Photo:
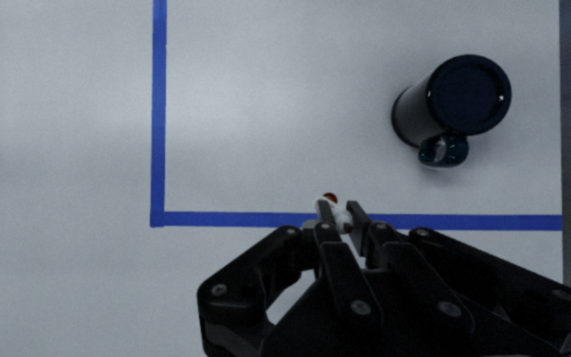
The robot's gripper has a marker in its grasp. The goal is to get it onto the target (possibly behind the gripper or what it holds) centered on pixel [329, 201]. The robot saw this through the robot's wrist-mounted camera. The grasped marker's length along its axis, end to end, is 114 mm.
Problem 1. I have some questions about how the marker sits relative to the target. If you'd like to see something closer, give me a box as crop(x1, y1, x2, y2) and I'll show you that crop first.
crop(270, 150, 370, 250)
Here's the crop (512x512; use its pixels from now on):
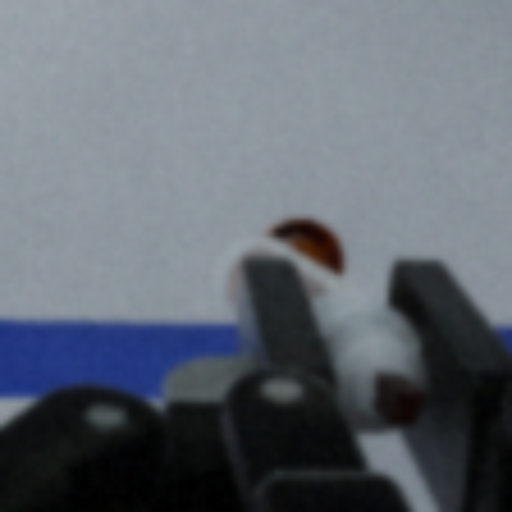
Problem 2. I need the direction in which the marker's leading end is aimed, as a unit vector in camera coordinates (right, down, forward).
[0.01, -0.02, 1.00]
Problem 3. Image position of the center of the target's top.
(304, 264)
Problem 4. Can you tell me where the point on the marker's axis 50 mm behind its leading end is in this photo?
(303, 317)
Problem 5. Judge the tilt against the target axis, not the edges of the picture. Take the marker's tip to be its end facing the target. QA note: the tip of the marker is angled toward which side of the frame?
Left
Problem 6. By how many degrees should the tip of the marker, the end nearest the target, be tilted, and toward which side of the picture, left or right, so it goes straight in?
3° to the right
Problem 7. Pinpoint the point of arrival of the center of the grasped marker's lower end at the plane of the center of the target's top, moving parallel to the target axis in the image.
(257, 276)
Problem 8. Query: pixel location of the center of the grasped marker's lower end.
(259, 278)
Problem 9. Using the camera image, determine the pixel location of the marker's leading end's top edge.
(259, 234)
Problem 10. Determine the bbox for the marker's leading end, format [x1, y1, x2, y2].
[216, 235, 302, 321]
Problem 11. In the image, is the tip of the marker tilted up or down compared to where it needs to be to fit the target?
up
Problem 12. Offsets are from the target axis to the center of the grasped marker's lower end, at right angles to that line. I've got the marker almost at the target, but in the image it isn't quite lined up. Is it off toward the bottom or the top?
bottom
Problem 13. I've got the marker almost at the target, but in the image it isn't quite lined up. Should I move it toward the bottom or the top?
top
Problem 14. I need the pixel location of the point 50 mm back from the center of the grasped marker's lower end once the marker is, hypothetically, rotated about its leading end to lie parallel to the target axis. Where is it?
(289, 309)
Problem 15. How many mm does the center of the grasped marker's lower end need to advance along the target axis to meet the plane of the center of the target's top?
Unclear from nearly end-on: roughly 0 to 9 mm. A look from the side would help.
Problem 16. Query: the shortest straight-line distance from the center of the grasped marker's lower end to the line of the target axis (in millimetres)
10 mm
